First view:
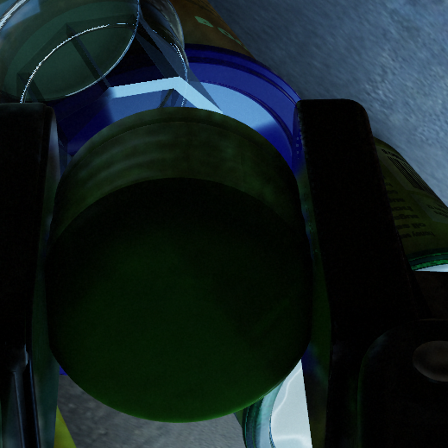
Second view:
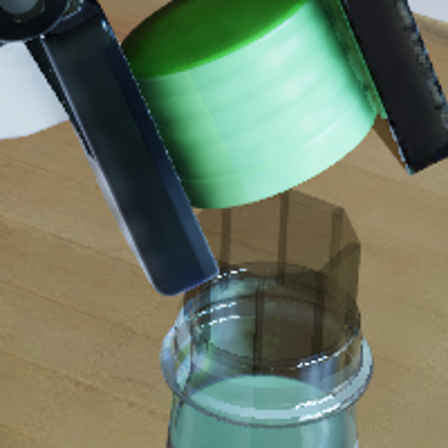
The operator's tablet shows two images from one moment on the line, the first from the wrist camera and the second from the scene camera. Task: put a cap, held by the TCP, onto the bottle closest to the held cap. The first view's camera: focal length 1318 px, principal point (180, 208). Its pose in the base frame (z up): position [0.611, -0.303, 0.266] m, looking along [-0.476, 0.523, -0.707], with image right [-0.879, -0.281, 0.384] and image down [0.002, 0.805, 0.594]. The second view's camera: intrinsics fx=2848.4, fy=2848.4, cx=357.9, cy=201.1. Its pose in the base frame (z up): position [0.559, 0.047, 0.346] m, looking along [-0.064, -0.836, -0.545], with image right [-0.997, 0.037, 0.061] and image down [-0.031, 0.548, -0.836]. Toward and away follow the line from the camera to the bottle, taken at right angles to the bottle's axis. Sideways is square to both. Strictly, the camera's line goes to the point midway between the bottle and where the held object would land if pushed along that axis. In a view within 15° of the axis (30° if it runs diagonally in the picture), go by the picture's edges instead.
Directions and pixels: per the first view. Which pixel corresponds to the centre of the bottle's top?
(139, 156)
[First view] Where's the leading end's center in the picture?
(178, 223)
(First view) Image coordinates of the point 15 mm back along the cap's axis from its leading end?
(178, 293)
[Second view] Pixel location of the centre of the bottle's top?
(273, 233)
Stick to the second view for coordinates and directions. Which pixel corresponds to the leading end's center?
(275, 148)
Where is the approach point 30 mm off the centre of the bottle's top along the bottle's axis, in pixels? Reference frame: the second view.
(285, 10)
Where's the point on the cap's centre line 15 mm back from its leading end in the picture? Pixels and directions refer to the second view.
(223, 36)
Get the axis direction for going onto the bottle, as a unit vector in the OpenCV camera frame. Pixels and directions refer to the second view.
[-0.06, 0.84, 0.55]
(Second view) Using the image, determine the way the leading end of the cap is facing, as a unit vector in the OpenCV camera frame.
[0.38, 0.84, 0.40]
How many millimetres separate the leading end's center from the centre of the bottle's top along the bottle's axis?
11.9 mm
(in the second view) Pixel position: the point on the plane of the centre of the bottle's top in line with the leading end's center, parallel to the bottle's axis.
(271, 234)
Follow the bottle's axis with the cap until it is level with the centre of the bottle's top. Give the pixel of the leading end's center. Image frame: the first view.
(136, 157)
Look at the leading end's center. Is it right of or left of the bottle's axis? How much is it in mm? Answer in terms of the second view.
left, 0.3 mm
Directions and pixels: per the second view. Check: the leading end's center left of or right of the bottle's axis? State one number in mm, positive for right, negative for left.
-0.3
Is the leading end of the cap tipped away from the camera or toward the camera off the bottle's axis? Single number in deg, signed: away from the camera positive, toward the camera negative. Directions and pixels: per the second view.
-8
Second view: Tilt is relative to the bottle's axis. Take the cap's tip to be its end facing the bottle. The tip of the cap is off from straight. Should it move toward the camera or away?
away
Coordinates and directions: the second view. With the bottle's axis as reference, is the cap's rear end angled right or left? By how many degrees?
left, 26°
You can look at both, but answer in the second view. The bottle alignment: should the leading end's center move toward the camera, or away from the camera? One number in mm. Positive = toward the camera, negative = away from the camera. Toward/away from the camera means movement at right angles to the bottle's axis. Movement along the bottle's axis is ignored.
-0.2
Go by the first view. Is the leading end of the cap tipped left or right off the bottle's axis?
right
